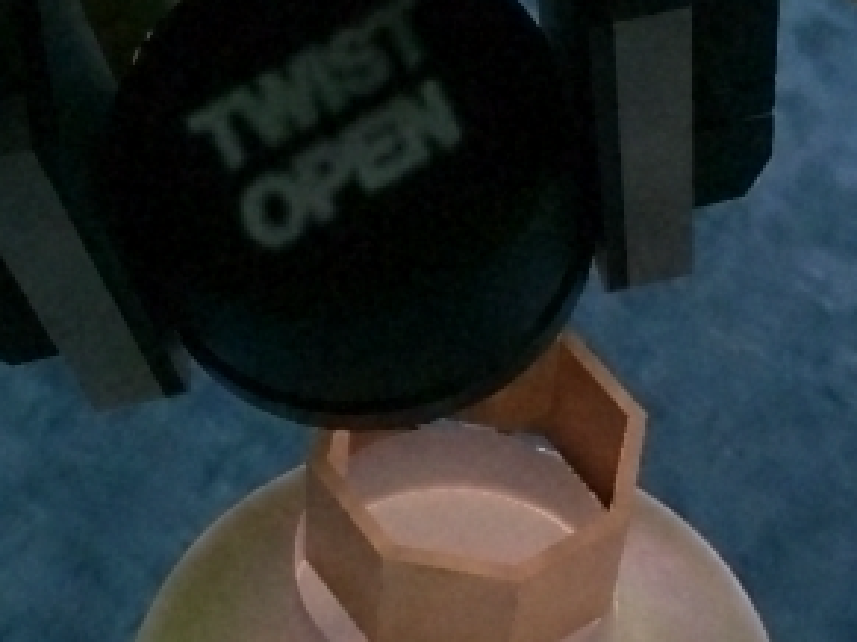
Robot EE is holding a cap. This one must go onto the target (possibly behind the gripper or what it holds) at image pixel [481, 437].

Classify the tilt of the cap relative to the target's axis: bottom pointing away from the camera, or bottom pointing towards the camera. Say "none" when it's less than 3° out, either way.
away
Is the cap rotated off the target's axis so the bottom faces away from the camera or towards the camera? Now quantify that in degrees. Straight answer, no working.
away, 14°
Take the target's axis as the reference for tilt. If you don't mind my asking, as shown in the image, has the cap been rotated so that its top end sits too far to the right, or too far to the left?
Its top end sits 9° too far to the left.
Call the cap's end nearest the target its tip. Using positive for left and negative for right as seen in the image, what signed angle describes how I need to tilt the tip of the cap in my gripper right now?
9°
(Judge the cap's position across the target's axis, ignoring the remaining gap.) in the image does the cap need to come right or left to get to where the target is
right
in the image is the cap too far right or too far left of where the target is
too far left
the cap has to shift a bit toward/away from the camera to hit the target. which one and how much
toward, 5.7 mm
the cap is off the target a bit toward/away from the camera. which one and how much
away, 5.7 mm
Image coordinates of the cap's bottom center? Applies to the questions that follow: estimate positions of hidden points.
[376, 230]
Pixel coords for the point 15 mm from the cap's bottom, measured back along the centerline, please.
[346, 126]
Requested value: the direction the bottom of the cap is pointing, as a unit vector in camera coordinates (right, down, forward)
[-0.01, 0.44, 0.90]
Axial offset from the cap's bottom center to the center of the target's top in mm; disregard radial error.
16.9 mm
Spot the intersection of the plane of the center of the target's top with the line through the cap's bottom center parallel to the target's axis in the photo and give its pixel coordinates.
[367, 370]
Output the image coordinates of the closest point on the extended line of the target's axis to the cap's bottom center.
[499, 300]
